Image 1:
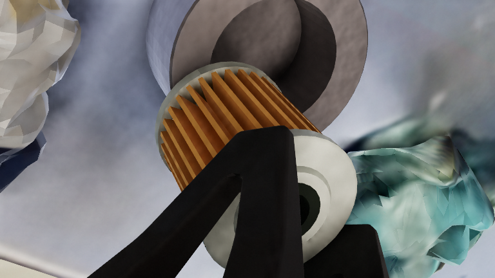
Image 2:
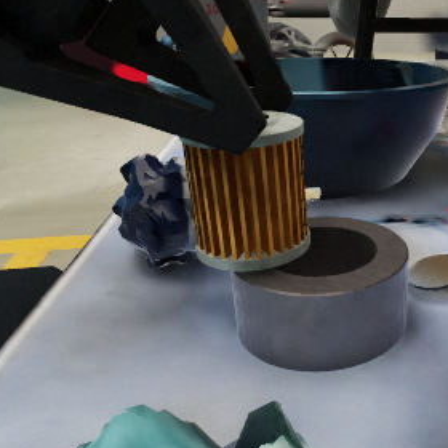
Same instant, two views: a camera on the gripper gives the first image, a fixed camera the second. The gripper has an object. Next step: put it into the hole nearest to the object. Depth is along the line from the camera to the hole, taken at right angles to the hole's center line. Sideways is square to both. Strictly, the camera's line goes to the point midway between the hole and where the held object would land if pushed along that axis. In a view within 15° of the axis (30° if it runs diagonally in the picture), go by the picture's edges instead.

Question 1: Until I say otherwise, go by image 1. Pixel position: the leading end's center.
[221, 124]

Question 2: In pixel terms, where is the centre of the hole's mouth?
[275, 65]

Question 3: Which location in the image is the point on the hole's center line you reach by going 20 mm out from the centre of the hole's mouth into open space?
[303, 90]

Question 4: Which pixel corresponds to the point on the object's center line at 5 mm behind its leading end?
[226, 131]

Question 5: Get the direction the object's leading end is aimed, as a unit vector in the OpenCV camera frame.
[-0.37, -0.48, 0.80]

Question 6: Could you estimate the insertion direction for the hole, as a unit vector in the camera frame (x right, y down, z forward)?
[-0.37, -0.47, 0.80]

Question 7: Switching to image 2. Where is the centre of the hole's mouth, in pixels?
[320, 249]

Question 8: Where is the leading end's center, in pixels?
[254, 244]

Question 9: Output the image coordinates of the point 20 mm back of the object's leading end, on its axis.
[249, 196]

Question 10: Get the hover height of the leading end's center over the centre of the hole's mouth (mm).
2.1

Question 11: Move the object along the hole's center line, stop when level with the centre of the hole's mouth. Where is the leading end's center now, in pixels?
[255, 249]

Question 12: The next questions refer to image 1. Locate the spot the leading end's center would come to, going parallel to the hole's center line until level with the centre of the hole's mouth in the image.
[218, 121]

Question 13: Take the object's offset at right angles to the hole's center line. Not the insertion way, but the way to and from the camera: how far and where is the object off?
1.2 mm too far from the camera

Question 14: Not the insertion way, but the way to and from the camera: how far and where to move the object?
1.2 mm closer to the camera

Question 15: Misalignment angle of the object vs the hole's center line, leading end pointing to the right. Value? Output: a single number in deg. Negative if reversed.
1

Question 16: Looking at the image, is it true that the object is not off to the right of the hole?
Yes

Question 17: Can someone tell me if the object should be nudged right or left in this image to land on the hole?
It should be nudged right.

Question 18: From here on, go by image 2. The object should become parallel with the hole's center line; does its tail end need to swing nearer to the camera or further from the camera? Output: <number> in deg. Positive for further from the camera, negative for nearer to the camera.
0

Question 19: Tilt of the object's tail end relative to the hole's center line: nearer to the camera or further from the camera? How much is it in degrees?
0 deg
